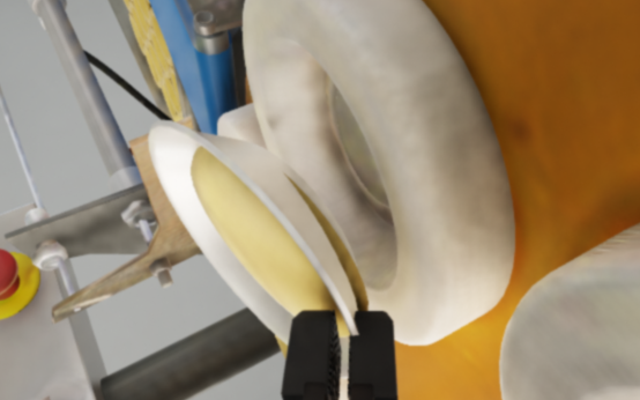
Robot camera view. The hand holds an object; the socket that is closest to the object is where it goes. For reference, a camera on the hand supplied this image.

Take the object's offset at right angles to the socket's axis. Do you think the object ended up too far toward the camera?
Yes

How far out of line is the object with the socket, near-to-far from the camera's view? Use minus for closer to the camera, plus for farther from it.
-5.6 mm

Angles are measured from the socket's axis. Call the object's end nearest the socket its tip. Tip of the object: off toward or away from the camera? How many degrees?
Away, 8.3°

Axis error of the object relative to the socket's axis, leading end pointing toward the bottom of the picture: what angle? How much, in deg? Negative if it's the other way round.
-14.7

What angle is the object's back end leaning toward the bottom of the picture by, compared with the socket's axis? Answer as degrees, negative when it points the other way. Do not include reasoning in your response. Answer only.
14.7
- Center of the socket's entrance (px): (323, 169)
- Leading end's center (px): (289, 219)
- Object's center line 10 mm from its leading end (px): (259, 243)
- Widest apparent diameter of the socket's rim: 267 px
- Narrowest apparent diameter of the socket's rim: 84 px
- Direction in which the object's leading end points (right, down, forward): [0.71, -0.56, 0.41]
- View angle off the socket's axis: 72.0°
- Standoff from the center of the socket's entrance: 15.1 mm
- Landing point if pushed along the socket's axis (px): (342, 196)
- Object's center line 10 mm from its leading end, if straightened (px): (253, 235)
